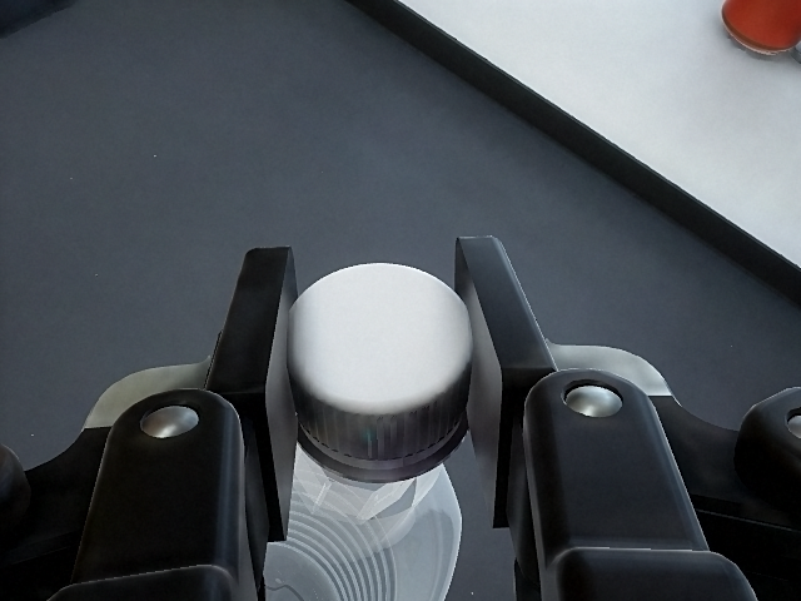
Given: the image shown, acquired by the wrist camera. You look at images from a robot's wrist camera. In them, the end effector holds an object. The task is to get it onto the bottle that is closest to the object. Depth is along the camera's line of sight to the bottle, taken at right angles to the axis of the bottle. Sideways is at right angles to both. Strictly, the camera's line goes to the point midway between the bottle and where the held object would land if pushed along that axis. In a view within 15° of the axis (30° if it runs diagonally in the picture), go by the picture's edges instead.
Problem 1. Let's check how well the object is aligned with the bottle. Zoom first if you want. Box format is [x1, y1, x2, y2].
[220, 280, 500, 560]
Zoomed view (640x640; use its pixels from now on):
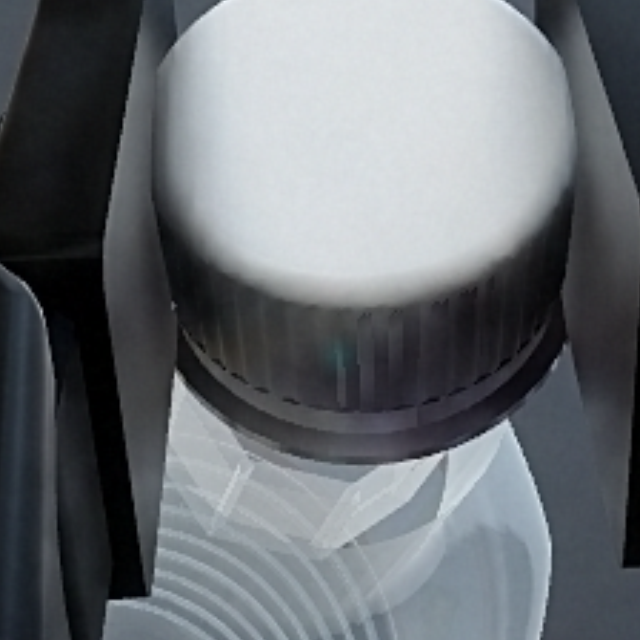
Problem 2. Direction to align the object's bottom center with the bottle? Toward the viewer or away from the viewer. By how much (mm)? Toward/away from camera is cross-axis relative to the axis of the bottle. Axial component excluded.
0.5 mm toward
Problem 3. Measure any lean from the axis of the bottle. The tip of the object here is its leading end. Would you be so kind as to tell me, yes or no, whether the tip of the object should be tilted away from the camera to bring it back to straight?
Yes
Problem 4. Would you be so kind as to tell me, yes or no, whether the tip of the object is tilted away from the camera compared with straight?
No
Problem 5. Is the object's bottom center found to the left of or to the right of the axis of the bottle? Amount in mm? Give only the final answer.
0.1 mm right
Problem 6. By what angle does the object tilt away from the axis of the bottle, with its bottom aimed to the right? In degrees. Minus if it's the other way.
16
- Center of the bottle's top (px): (323, 352)
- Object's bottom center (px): (365, 275)
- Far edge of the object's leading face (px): (446, 122)
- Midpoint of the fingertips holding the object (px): (355, 39)
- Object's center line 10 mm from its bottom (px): (362, 178)
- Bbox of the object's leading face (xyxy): [150, 111, 579, 467]
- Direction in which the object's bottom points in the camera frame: [0.00, 0.67, 0.74]
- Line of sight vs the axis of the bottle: 26°
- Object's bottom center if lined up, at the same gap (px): (361, 280)
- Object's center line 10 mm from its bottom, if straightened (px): (402, 202)
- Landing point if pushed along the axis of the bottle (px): (328, 347)
